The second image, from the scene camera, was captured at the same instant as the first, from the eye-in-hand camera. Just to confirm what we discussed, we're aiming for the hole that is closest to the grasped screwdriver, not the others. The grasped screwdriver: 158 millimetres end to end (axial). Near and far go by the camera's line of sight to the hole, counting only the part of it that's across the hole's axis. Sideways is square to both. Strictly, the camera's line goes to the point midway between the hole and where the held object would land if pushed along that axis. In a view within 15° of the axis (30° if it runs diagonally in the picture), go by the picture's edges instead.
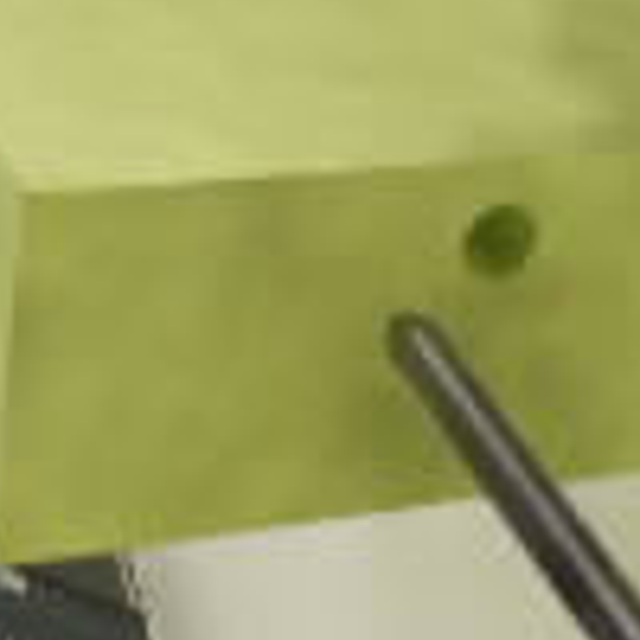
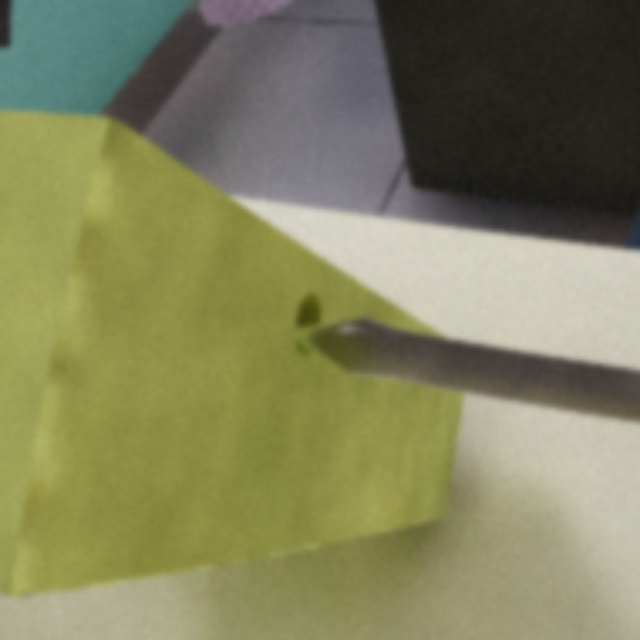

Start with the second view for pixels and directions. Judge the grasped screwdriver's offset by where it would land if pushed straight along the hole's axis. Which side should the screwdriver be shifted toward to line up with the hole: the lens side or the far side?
the far side
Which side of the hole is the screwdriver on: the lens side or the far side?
the lens side
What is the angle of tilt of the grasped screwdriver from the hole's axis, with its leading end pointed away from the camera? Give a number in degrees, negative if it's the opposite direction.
+4
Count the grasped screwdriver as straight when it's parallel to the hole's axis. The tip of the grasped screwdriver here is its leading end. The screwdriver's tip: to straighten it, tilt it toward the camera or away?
Toward, by 4°.
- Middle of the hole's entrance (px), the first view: [499, 242]
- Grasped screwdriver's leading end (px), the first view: [377, 292]
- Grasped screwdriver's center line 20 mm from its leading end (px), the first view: [504, 467]
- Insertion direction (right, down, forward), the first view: [-0.47, -0.43, 0.77]
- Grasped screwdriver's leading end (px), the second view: [280, 330]
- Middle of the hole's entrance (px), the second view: [308, 324]
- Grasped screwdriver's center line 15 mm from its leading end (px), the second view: [460, 366]
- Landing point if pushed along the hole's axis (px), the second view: [258, 327]
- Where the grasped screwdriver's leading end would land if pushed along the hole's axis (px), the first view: [364, 278]
